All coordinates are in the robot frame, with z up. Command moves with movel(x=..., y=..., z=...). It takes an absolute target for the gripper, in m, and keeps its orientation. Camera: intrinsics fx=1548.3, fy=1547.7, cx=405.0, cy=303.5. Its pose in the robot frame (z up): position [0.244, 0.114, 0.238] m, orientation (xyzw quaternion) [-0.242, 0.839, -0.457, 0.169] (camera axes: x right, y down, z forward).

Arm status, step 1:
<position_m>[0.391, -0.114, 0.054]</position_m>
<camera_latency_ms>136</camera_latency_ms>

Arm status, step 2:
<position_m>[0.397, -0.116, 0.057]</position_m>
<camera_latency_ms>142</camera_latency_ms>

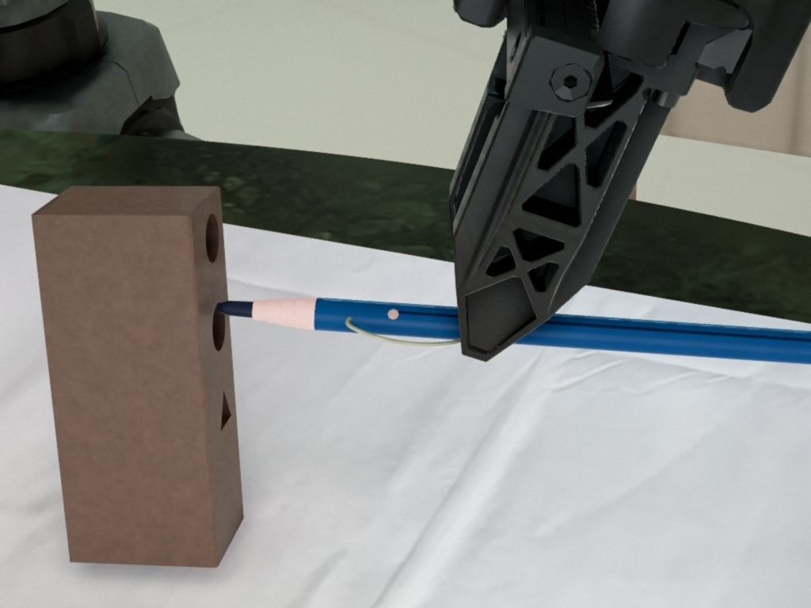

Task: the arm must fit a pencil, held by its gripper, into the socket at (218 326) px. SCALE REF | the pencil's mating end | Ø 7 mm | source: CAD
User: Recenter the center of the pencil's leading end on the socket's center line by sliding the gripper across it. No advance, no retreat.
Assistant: movel(x=0.398, y=-0.119, z=0.050)
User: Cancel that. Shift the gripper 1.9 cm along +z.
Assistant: movel(x=0.397, y=-0.116, z=0.076)
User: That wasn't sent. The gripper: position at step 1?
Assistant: [0.391, -0.114, 0.054]
